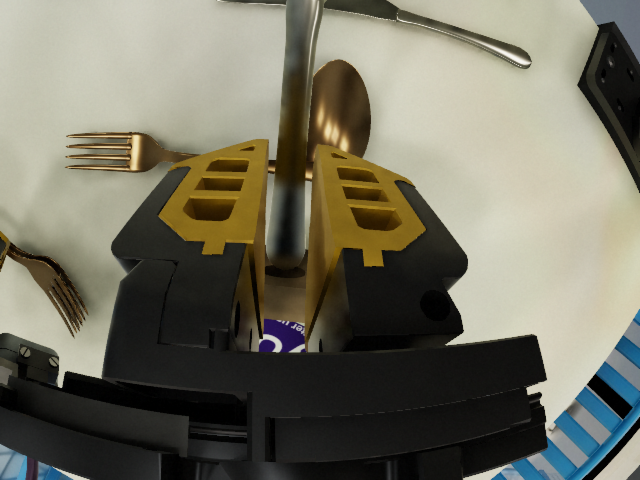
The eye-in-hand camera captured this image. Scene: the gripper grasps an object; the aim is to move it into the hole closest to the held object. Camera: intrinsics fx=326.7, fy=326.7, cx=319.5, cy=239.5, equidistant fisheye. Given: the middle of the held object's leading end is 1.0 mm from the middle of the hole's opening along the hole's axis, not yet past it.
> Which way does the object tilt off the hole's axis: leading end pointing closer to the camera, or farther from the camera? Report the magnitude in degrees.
Farther, 2 deg
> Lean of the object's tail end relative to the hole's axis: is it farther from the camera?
No
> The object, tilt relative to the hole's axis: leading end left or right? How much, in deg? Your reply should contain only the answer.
0 deg
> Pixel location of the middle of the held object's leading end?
[284, 267]
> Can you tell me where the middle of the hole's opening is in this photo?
[283, 271]
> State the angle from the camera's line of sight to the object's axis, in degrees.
40 deg
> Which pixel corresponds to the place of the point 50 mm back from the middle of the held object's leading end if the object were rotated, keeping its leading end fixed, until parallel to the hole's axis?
[291, 172]
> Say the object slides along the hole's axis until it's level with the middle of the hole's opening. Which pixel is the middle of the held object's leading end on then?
[284, 268]
